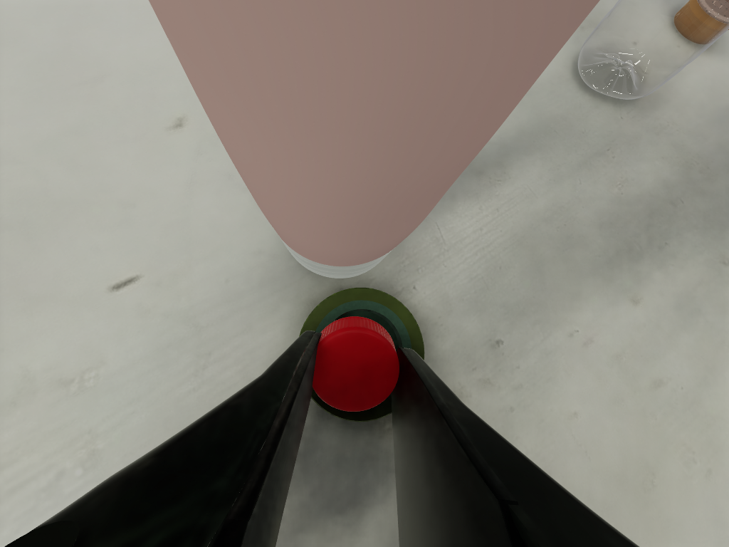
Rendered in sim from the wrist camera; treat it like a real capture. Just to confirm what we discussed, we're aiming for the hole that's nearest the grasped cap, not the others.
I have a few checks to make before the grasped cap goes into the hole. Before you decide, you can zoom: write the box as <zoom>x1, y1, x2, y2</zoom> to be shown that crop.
<zoom>270, 230, 480, 440</zoom>
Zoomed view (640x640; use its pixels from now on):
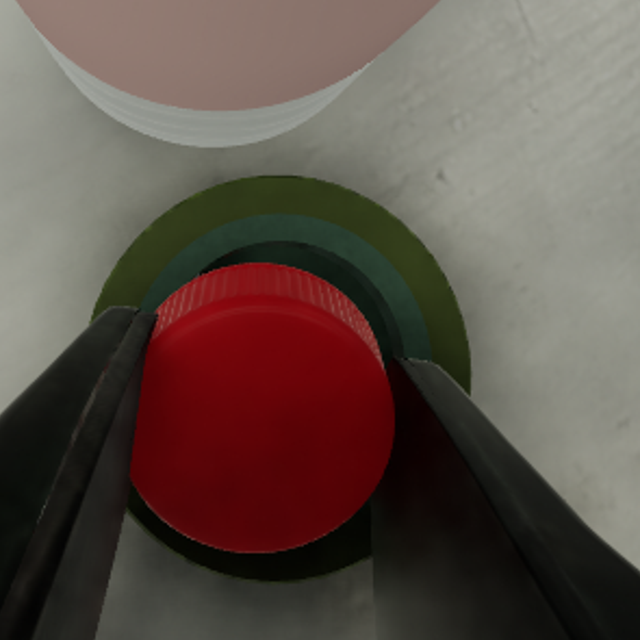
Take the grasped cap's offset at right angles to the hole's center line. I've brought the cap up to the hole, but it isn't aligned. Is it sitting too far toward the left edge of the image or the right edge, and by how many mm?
The left edge, 4 mm
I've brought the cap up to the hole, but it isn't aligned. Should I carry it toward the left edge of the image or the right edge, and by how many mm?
The right edge, 4 mm
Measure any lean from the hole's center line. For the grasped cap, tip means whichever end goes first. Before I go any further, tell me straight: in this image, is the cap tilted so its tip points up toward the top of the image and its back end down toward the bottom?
Yes
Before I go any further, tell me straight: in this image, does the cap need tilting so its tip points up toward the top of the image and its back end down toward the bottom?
No
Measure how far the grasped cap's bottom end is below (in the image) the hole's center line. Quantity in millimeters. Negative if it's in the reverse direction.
2
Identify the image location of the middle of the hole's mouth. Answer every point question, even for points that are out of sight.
(282, 367)
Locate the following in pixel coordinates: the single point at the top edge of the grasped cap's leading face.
(259, 262)
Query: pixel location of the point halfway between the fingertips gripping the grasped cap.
(270, 327)
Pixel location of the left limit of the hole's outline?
(154, 367)
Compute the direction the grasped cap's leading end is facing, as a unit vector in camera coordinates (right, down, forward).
[-0.04, -0.15, 0.99]
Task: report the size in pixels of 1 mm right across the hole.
7.3
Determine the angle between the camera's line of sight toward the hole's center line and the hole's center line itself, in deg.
6°
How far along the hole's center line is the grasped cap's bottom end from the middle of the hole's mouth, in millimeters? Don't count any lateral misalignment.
Can't tell exactly when looking along the axis: roughly 7 to 20 mm. A look from the side would help.
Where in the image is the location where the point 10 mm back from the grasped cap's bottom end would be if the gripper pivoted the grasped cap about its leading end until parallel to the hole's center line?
(264, 389)
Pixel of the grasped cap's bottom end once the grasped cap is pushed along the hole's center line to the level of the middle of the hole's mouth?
(252, 380)
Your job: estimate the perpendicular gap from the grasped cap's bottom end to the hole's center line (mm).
4 mm
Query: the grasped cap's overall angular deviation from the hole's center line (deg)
24°
